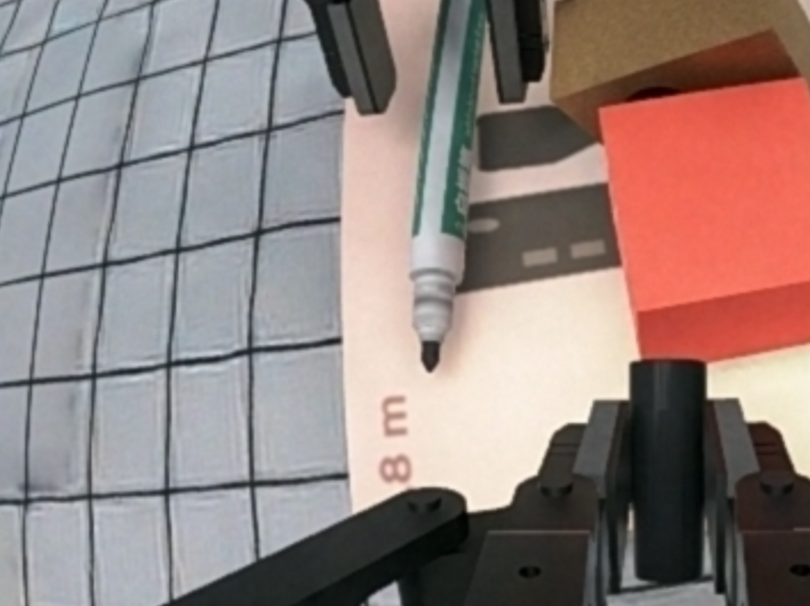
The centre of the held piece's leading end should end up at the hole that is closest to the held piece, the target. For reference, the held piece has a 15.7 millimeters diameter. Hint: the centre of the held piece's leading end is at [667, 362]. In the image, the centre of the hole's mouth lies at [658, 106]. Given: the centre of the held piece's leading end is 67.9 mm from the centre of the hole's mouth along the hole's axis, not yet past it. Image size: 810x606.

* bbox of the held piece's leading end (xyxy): [628, 357, 706, 367]
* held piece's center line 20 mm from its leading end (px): [668, 462]
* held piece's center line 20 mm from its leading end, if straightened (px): [671, 461]
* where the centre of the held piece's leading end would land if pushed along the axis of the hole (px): [657, 84]

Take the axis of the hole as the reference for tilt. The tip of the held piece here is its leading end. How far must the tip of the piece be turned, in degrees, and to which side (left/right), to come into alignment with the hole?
2 degrees, left

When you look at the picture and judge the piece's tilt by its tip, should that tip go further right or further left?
The tip should go further left.

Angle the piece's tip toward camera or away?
away

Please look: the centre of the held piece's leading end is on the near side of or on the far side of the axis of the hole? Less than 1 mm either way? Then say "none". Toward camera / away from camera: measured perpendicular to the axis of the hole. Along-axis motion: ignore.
near side
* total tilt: 9°
